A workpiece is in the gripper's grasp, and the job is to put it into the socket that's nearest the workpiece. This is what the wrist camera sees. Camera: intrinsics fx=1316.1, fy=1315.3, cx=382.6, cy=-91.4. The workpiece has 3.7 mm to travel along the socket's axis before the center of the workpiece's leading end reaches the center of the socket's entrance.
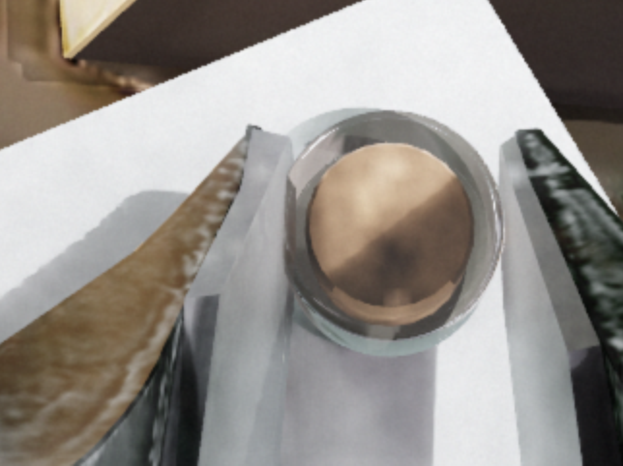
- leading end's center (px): (388, 247)
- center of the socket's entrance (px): (368, 222)
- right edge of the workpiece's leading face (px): (492, 250)
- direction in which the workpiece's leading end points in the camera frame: [-0.01, 0.41, 0.91]
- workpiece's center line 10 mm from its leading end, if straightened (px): (406, 222)
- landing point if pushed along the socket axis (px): (382, 256)

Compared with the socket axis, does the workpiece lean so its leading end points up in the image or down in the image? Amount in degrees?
6.3° up

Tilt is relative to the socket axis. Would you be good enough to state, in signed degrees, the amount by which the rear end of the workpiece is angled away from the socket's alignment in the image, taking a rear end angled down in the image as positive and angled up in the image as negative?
+6.3°

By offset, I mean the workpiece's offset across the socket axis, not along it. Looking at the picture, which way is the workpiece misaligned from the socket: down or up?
Down

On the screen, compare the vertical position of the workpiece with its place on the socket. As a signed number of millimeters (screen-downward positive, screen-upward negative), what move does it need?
-4.0 mm
